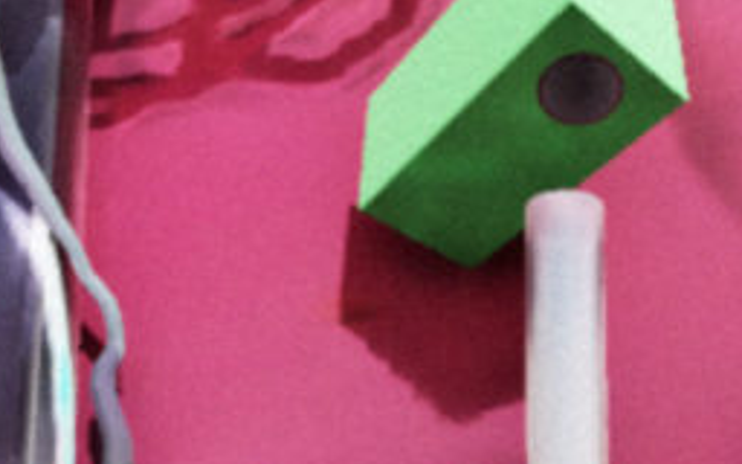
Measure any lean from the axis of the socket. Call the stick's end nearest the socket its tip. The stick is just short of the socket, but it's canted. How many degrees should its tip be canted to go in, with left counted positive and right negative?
+3°

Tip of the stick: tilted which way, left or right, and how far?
3° to the right

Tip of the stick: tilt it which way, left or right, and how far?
3° to the left

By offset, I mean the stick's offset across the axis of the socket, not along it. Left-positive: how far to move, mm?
-3 mm

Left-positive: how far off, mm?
3 mm

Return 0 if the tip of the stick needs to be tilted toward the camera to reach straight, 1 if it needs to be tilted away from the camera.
1

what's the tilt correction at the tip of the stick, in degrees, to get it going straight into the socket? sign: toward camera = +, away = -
-21°
